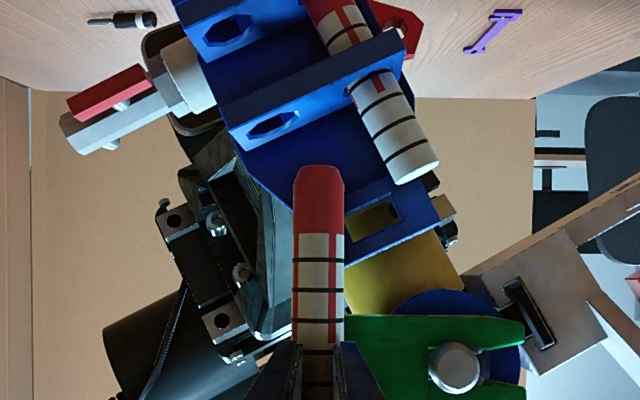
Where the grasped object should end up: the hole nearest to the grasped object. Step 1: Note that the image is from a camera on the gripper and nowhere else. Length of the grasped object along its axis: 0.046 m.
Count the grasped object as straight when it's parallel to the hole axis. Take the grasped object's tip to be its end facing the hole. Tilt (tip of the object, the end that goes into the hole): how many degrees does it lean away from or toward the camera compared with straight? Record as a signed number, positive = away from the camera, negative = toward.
2°
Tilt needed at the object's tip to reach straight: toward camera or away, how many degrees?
Toward, 2°
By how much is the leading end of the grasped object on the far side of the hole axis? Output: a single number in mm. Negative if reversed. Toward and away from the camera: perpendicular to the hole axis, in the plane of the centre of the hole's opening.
-6.2
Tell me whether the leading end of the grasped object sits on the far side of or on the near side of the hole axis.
Near side
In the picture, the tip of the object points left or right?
right
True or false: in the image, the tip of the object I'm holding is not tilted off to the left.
True
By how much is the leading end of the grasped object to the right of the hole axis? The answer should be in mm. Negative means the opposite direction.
4.2
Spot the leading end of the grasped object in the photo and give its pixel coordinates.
[318, 168]
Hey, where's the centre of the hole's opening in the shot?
[272, 125]
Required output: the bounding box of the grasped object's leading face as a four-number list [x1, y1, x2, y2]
[297, 163, 340, 172]
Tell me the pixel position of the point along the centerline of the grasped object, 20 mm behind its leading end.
[317, 281]
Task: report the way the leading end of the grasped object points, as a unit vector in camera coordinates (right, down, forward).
[0.01, -0.99, 0.15]
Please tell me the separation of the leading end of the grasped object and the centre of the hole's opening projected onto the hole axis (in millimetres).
12.5
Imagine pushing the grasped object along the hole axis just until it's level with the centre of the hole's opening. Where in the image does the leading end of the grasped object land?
[289, 106]
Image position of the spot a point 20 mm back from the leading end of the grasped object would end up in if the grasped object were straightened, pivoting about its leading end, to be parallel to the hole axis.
[368, 270]
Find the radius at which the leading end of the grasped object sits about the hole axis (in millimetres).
7.5
